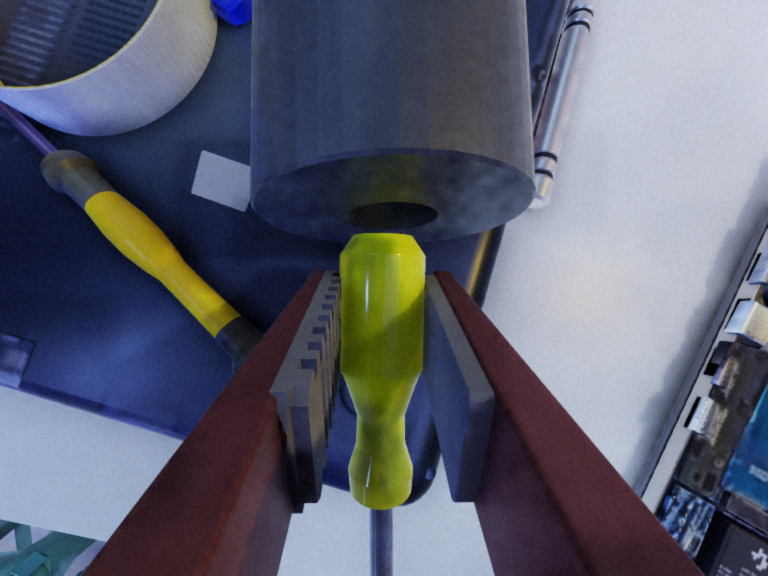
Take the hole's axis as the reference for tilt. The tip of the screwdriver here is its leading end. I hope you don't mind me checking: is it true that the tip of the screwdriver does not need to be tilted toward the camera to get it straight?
Yes
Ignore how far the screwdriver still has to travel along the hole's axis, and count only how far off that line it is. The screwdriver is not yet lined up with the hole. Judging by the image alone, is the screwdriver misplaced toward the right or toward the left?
Toward the left
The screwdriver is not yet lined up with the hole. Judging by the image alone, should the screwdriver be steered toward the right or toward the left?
Toward the right
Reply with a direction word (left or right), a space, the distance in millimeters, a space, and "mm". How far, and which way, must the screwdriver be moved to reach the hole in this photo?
right 2 mm
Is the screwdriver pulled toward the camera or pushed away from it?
pulled
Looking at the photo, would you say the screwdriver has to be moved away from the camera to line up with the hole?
Yes
